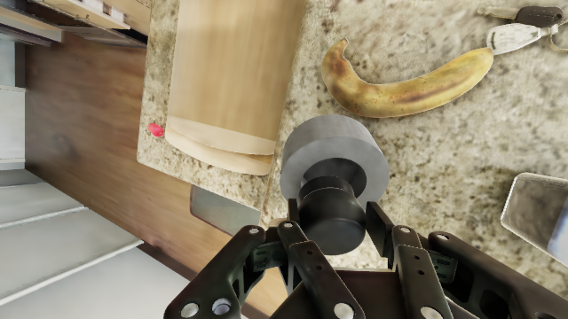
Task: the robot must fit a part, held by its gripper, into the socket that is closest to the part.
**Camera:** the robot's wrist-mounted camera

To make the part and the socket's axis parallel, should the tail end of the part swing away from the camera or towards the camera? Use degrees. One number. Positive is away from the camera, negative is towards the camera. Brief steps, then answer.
If it were straight, the part would be seen about 45° from end-on
It's seen about 44° from end-on
Its tail end leans 45 - 44 = 1° towards the camera, so its leading end points away from the camera
Answer: 1
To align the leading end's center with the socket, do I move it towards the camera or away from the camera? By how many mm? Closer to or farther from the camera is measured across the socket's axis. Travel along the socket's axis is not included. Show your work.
Leading end at (325, 197), socket at (333, 184)
Gap along the axis ≈ 8.8 mm
Pushed straight in, it lands at (324, 190)
Its miss has a component of 4.4 px away from the camera
Scale that way ≈ 0.83 px/mm
Offset = 4.4 / 0.83 = 5.3 mm
Answer: 5.3 mm towards
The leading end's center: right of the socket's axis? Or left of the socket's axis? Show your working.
Leading end at (325, 197), socket at (333, 184)
Gap along the axis ≈ 8.8 mm
Pushed straight in, it lands at (324, 190)
Its miss has a component of 9.7 px left
Scale that way ≈ 1.13 px/mm
Offset = 9.7 / 1.13 = 8.6 mm
Answer: Left
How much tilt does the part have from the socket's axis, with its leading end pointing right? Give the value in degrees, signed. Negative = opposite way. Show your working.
Leading end at (325, 197)
30 mm back along its center line: (330, 224)
If it were straight, that would be at (330, 225)
The difference has a component of 0.8 px right
At about 1.35 px/mm, that's 0.8 / 1.35 = 0.6 mm
Its tail end leans asin(0.6 / 30) = 1° that way, so its leading end points left
Answer: -1
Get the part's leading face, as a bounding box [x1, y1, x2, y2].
[298, 175, 353, 215]
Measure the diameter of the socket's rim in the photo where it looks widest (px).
66
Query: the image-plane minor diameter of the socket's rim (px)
48
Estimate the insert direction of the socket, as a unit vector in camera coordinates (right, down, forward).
[0.05, -0.56, 0.82]
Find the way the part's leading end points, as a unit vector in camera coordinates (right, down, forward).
[0.04, -0.55, 0.84]
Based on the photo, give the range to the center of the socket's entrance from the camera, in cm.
19.2 cm
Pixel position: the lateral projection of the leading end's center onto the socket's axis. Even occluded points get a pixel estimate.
(334, 191)
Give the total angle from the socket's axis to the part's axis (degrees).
1
